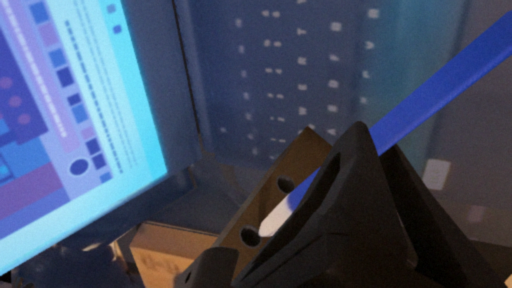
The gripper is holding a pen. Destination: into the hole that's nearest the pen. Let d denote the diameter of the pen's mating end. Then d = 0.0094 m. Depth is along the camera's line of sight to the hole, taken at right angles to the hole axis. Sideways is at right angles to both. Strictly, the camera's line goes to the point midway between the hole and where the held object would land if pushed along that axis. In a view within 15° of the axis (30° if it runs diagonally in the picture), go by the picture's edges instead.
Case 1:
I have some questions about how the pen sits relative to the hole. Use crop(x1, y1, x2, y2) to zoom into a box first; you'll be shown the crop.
crop(210, 160, 310, 260)
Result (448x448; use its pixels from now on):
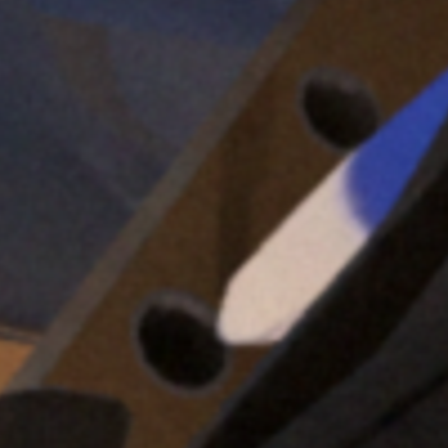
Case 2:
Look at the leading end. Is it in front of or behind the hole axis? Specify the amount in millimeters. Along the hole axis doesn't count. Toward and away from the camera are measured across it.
4.4 mm behind
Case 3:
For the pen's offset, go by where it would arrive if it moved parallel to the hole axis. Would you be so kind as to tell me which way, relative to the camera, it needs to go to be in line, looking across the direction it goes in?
Toward the camera
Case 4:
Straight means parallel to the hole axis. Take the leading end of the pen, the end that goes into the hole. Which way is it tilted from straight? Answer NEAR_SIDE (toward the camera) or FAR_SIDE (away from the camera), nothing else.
FAR_SIDE
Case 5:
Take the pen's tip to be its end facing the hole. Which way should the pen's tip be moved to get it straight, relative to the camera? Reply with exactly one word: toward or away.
toward
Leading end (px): [227, 331]
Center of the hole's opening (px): [182, 342]
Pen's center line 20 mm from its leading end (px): [318, 258]
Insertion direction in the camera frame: [-0.45, 0.54, 0.71]
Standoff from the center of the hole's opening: 1.4 mm
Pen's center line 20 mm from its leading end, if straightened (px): [318, 250]
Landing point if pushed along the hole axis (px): [221, 337]
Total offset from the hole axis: 5.0 mm
